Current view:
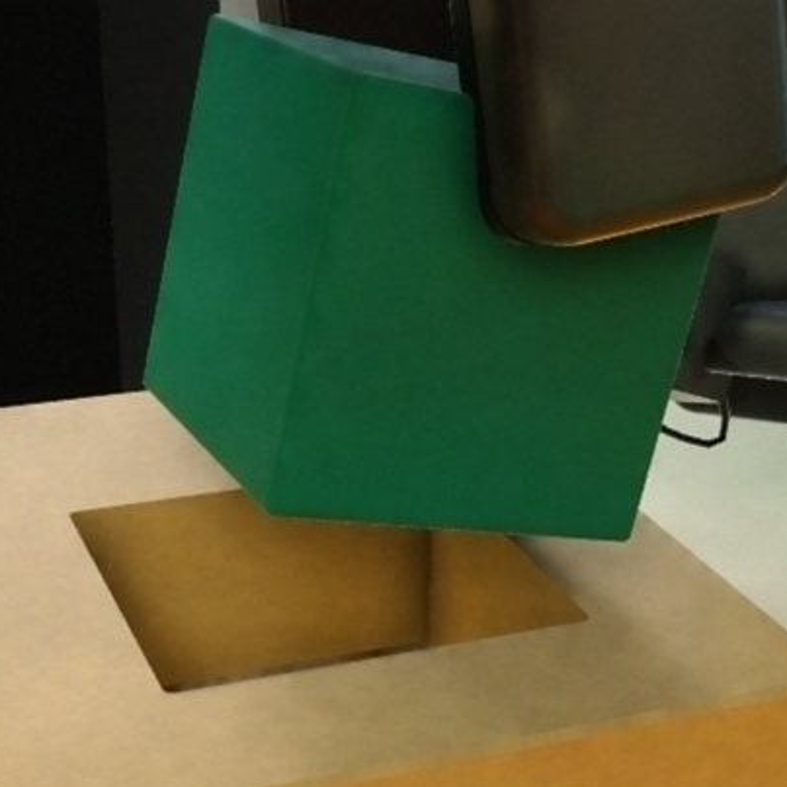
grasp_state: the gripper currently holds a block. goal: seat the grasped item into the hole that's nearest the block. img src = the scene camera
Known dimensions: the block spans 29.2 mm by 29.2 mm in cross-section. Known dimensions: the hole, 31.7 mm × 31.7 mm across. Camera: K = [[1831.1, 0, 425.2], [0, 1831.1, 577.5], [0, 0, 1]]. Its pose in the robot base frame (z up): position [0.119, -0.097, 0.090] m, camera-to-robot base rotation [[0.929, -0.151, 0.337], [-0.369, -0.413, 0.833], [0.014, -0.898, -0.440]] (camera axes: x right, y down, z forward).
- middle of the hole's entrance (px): (315, 563)
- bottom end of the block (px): (376, 463)
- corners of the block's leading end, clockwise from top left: (139, 386), (461, 420), (632, 545), (266, 519)
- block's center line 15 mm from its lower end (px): (420, 272)
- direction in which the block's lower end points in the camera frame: [-0.22, 0.92, 0.32]
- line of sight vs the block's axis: 75°
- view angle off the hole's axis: 64°
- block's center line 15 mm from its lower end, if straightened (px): (377, 272)
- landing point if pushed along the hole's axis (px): (376, 548)
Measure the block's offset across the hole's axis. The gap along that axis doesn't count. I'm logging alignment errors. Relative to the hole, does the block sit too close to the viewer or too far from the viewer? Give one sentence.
It sits too far from the viewer.
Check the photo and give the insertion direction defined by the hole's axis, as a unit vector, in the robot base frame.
[0.00, 0.00, -1.00]
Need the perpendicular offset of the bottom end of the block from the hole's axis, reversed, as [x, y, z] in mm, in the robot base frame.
[-5.3, -0.8, 0.0]
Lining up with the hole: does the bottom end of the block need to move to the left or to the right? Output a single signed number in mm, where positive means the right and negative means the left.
-4.8
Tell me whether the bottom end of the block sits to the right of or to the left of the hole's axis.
right
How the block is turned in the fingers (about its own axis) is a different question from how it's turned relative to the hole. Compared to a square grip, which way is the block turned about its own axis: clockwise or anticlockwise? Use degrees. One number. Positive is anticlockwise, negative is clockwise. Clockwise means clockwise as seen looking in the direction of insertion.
0
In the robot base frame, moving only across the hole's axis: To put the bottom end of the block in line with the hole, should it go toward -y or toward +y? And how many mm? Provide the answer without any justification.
0.8 mm -y
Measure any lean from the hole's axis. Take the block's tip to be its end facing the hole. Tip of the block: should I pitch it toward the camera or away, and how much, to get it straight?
Away, 6°
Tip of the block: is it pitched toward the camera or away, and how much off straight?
Toward, 6°
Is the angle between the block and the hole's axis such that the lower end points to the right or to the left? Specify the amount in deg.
12° left
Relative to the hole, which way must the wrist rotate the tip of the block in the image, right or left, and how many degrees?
Right, 12 degrees
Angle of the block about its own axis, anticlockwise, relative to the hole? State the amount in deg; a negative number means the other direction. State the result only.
3
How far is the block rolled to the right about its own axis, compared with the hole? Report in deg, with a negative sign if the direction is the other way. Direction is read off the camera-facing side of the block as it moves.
3
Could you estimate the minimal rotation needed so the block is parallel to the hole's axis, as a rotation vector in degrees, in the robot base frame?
[2, -14, 0]
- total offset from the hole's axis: 5.4 mm
